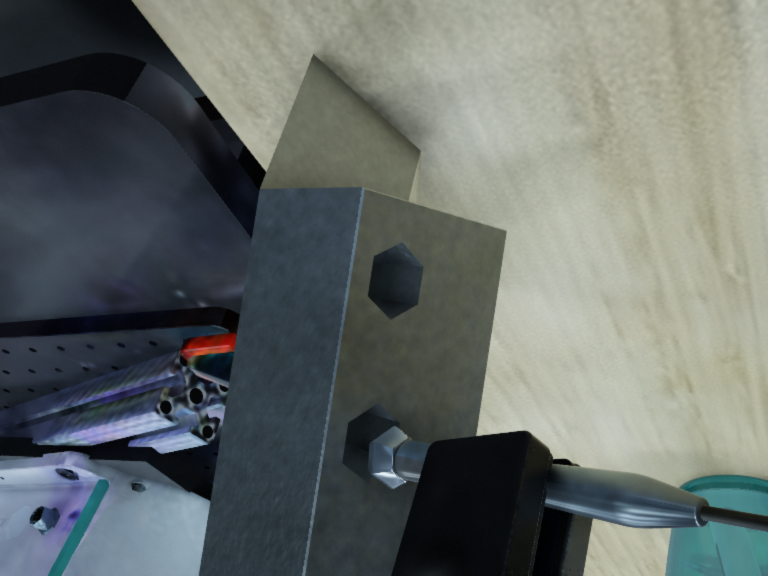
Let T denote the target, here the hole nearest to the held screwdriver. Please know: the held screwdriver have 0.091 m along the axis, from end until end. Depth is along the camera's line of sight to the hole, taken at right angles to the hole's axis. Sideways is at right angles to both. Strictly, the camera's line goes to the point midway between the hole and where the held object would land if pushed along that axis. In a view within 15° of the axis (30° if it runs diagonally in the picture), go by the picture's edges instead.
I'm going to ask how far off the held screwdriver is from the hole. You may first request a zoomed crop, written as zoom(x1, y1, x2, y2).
zoom(280, 370, 460, 550)
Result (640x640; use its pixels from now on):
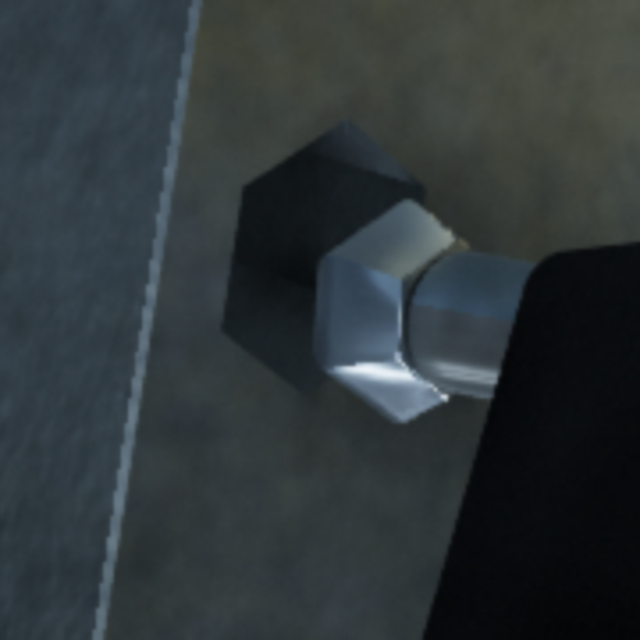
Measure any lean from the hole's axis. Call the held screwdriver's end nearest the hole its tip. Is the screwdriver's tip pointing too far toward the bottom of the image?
Yes
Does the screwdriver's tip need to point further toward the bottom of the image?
No
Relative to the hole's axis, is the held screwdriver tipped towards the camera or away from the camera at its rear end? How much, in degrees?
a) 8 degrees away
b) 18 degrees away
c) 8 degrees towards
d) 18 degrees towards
c
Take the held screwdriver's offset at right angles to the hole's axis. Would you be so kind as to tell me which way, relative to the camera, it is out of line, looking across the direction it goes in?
Toward the camera
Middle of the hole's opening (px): [326, 257]
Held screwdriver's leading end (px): [369, 304]
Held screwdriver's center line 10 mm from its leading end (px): [484, 325]
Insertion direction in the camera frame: [-0.68, -0.09, 0.73]
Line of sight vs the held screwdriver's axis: 39 degrees
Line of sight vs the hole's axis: 45 degrees
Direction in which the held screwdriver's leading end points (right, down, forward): [-0.62, 0.06, 0.78]
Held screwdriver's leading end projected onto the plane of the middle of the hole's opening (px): [291, 276]
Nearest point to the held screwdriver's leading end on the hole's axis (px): [405, 284]
